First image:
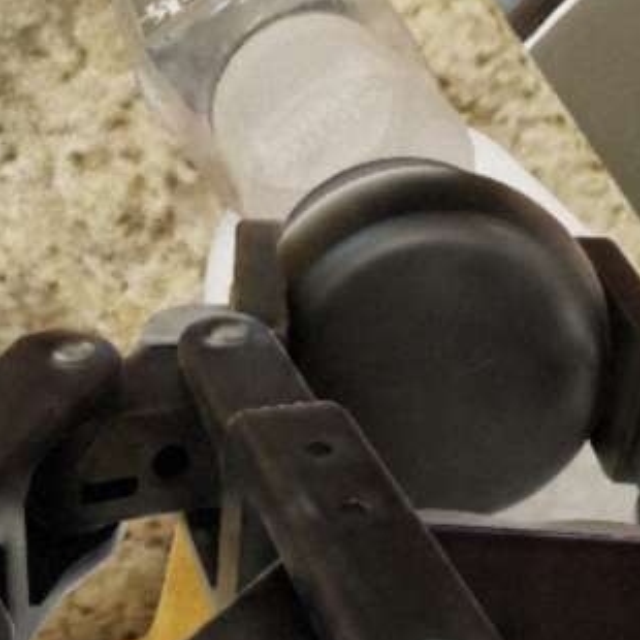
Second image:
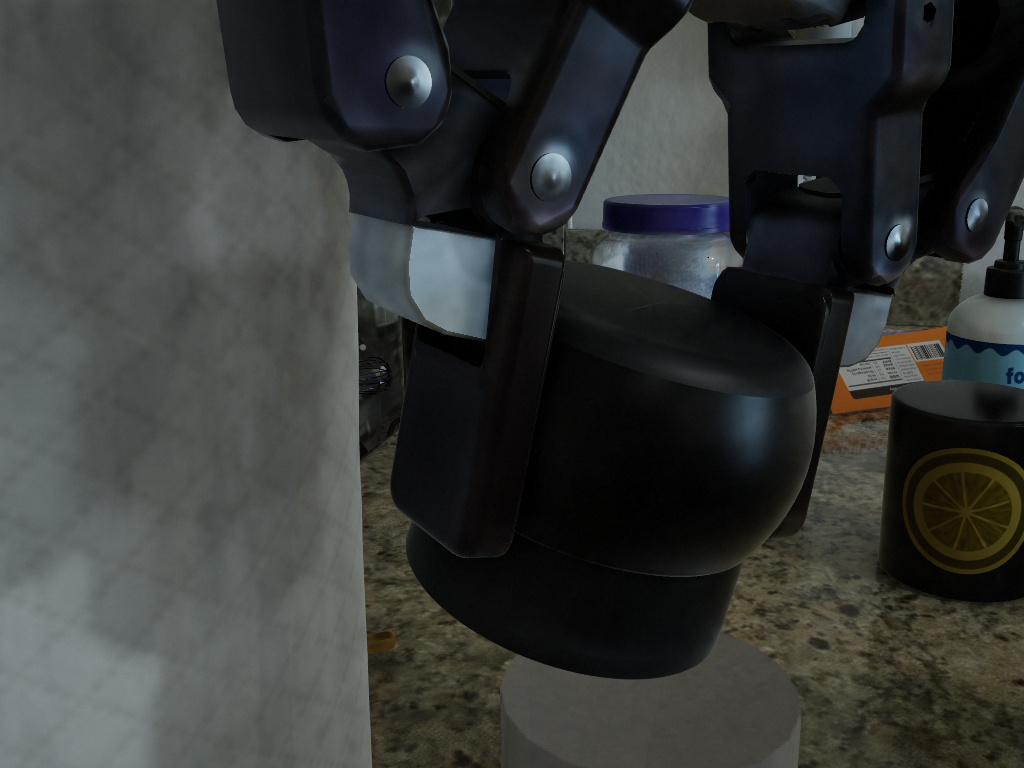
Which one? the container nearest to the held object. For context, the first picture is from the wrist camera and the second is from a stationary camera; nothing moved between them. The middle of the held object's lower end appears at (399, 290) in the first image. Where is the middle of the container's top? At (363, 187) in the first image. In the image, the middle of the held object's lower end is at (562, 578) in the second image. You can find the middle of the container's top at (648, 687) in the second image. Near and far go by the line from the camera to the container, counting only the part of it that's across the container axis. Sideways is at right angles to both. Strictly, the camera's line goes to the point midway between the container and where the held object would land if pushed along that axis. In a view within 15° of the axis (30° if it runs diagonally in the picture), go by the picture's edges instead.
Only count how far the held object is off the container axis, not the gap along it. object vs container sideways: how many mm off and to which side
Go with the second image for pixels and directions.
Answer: 12.6 mm, left

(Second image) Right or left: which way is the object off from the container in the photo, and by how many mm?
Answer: Left, 12.6 mm

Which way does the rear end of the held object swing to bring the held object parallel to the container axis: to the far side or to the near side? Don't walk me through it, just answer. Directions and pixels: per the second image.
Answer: Far side

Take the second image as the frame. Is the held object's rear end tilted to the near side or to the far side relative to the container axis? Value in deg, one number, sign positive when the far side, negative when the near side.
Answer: -2

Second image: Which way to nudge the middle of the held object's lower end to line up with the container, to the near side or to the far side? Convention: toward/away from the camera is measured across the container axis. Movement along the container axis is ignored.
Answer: Near side

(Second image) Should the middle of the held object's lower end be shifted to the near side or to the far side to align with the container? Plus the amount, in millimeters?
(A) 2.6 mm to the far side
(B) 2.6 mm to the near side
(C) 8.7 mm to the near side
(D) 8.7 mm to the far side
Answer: C

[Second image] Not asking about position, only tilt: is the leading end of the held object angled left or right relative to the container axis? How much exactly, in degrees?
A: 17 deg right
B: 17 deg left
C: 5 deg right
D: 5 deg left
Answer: B
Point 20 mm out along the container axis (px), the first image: (397, 235)
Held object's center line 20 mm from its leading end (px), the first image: (415, 327)
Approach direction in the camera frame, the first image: [-0.14, -0.45, 0.88]
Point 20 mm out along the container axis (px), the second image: (651, 557)
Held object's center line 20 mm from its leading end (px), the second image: (602, 458)
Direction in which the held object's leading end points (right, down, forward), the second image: [-0.27, 0.91, 0.31]
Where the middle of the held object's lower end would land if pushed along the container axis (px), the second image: (562, 653)
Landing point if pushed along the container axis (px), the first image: (378, 259)

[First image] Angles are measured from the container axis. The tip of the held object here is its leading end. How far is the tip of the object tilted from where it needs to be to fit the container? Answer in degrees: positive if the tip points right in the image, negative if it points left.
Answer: +2°
